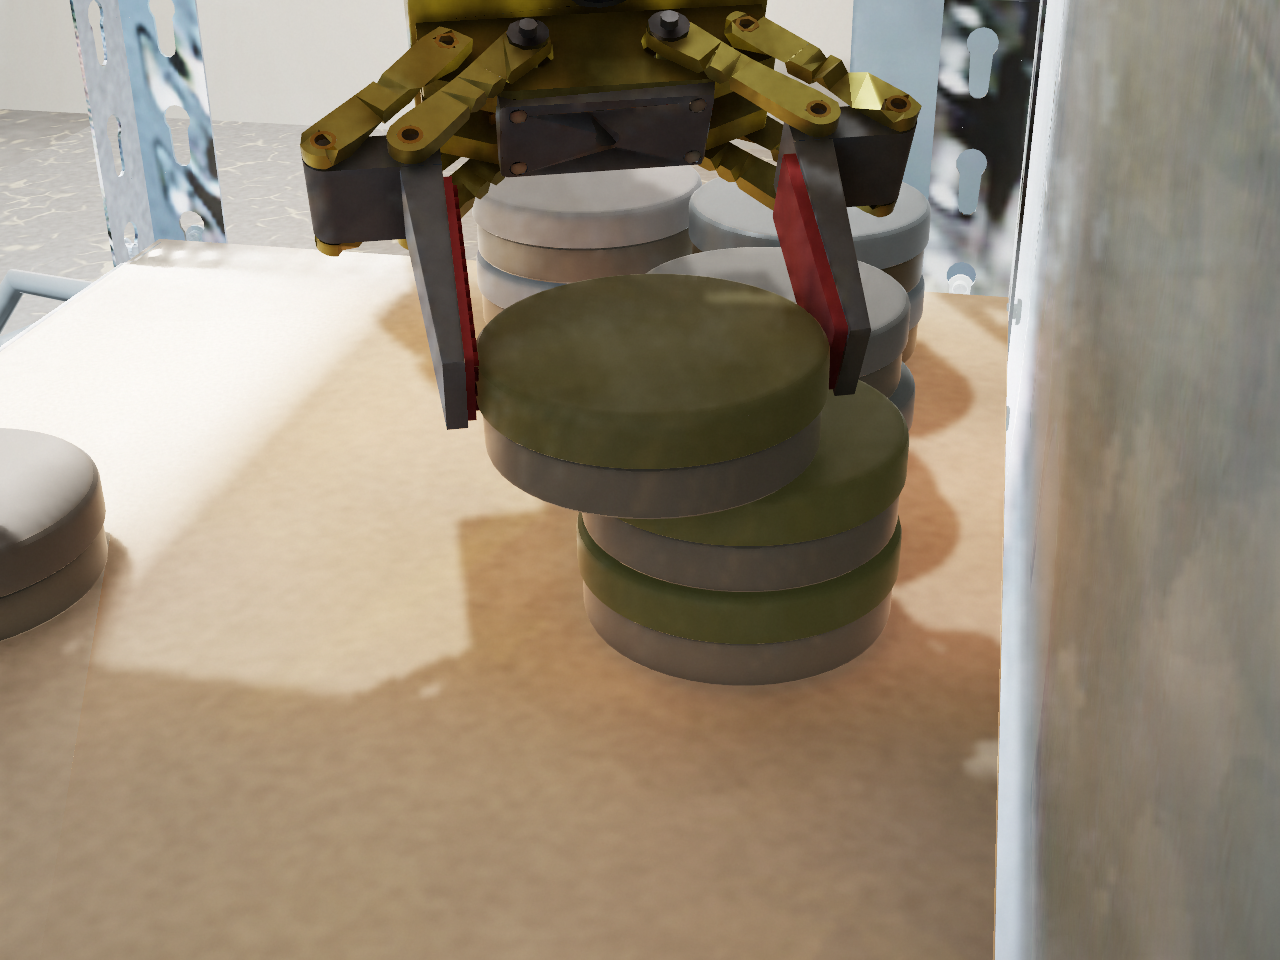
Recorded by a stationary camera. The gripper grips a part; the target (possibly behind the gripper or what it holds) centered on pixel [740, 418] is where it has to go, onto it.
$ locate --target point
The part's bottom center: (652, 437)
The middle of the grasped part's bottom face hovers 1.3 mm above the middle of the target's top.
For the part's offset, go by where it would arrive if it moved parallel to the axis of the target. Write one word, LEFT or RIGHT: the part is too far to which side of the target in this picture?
LEFT
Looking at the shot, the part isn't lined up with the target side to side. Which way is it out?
Left
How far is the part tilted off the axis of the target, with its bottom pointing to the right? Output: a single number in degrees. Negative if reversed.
1
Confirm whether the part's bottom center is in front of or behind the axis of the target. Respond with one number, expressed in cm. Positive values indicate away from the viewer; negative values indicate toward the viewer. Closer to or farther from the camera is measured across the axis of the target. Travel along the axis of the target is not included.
-1.32
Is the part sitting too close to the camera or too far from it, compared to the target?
Too close
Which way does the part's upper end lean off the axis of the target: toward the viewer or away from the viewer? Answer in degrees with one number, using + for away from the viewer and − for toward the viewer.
-1
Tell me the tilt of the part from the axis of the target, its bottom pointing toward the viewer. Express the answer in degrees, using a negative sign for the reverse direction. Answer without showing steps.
-1
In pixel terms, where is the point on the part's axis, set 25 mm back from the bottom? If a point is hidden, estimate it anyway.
(651, 337)
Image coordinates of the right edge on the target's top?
(907, 420)
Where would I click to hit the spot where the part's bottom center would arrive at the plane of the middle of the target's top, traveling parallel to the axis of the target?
(652, 442)
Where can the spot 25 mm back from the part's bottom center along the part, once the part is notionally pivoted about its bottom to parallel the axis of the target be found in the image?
(652, 336)
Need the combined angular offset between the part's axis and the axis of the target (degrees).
1°
